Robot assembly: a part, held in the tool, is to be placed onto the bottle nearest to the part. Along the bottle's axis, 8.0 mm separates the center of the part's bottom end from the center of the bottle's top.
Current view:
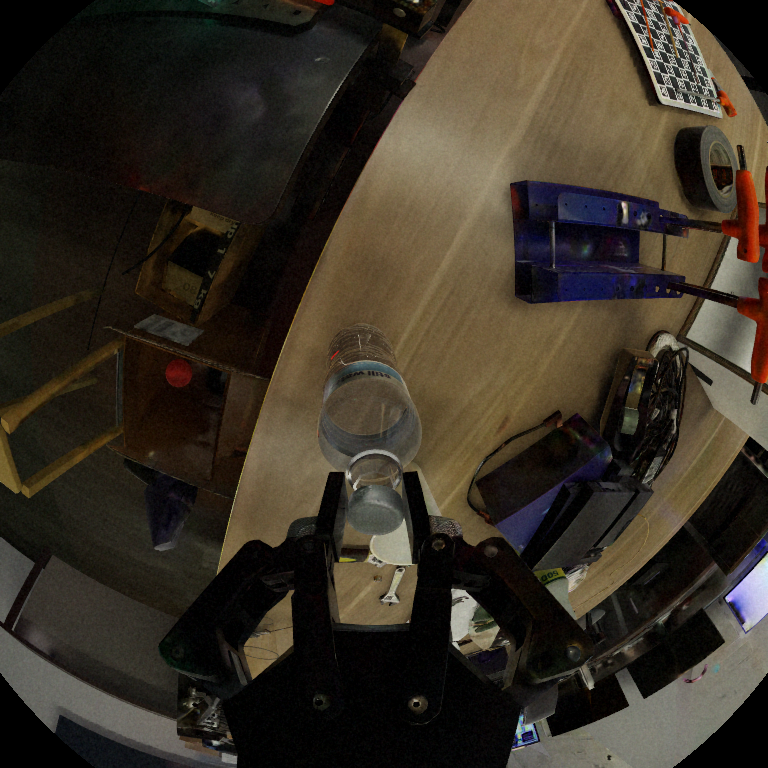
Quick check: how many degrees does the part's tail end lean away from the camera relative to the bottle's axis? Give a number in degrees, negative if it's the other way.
3
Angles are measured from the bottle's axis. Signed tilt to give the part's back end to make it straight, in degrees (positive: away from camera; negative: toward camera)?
-3°
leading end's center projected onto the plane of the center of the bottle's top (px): [374, 491]
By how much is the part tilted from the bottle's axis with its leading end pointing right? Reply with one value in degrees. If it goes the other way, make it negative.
4
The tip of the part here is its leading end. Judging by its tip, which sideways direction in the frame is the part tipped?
Right
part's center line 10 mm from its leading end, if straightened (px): [377, 518]
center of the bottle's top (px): [374, 486]
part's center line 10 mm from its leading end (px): [375, 519]
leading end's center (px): [375, 503]
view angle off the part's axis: 50°
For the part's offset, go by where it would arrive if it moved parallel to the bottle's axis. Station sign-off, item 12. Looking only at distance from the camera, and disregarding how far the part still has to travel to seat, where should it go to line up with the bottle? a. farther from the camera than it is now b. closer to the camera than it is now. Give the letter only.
b
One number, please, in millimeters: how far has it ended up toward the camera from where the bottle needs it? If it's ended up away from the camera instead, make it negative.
-3.3 mm
